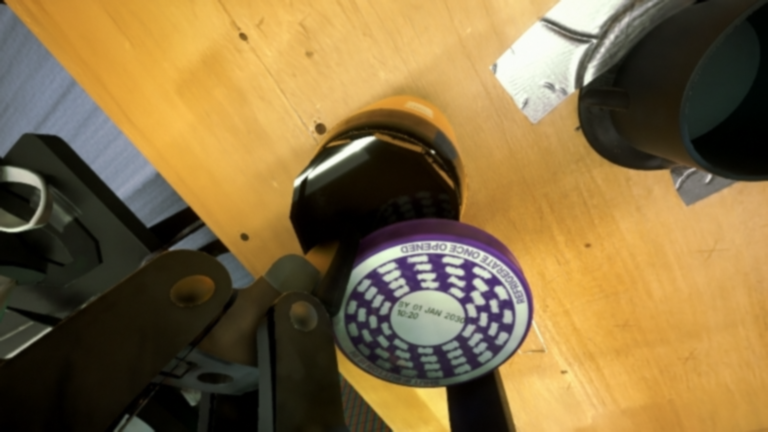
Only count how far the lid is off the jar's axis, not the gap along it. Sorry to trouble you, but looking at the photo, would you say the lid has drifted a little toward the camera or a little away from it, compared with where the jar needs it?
away
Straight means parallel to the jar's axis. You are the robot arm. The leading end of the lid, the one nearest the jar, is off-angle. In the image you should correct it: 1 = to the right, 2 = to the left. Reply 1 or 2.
1
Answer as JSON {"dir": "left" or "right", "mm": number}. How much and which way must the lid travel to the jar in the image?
{"dir": "left", "mm": 23}
